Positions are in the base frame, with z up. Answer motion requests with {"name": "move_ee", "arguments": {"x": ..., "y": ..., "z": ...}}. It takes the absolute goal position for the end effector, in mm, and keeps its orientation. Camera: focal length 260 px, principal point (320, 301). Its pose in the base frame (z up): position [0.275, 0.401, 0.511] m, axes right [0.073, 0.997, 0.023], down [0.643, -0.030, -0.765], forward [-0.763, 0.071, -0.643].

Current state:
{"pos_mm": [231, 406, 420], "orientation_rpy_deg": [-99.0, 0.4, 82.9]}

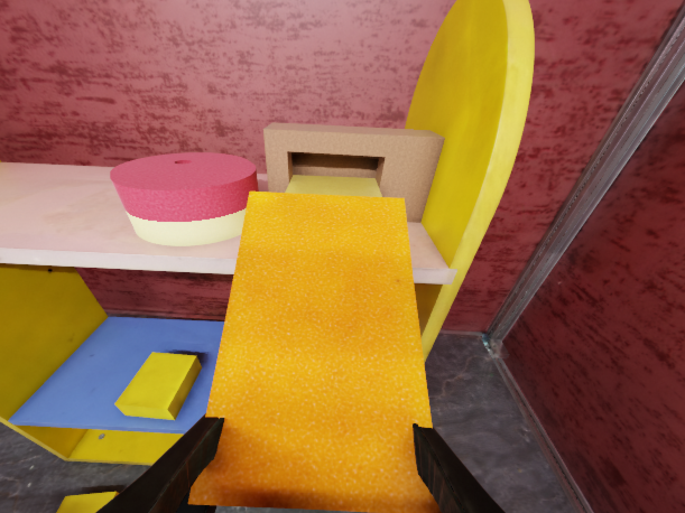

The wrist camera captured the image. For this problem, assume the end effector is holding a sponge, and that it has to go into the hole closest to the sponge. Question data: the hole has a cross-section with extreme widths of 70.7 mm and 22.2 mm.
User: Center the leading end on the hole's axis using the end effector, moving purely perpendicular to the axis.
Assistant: {"name": "move_ee", "arguments": {"x": 232, "y": 412, "z": 418}}
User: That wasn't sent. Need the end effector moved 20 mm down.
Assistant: {"name": "move_ee", "arguments": {"x": 231, "y": 406, "z": 400}}
